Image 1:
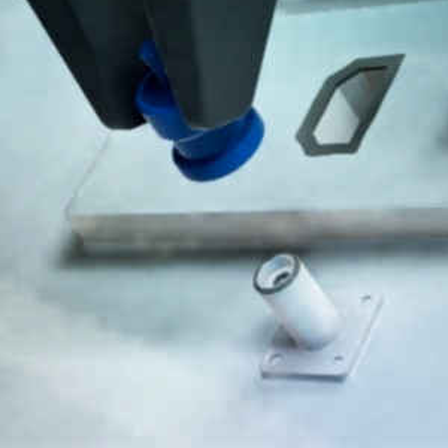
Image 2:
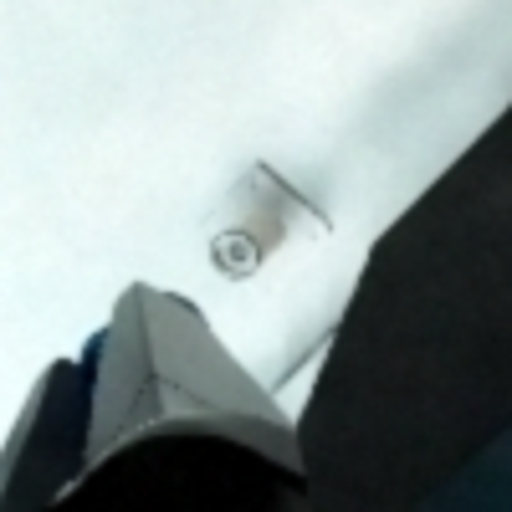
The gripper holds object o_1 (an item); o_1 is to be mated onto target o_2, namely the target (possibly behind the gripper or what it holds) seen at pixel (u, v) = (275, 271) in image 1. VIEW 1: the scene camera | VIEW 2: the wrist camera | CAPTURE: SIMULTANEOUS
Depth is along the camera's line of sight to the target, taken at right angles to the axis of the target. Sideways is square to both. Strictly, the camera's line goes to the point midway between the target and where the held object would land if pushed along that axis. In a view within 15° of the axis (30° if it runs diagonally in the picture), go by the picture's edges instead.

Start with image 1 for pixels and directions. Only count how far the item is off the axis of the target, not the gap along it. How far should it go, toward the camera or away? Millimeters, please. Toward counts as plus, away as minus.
-2.4 mm

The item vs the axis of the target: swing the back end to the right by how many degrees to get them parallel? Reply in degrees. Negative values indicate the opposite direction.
0
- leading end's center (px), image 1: [223, 148]
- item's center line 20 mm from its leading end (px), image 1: [155, 55]
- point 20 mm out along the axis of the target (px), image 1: [213, 187]
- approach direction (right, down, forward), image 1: [0.50, 0.67, 0.55]
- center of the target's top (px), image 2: [234, 256]
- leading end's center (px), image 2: [165, 338]
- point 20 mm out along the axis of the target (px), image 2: [190, 292]
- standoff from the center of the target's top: 26.2 mm
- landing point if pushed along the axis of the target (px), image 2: [224, 286]
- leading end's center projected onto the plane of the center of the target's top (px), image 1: [305, 261]

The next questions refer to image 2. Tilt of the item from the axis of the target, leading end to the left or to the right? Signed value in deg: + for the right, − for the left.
0
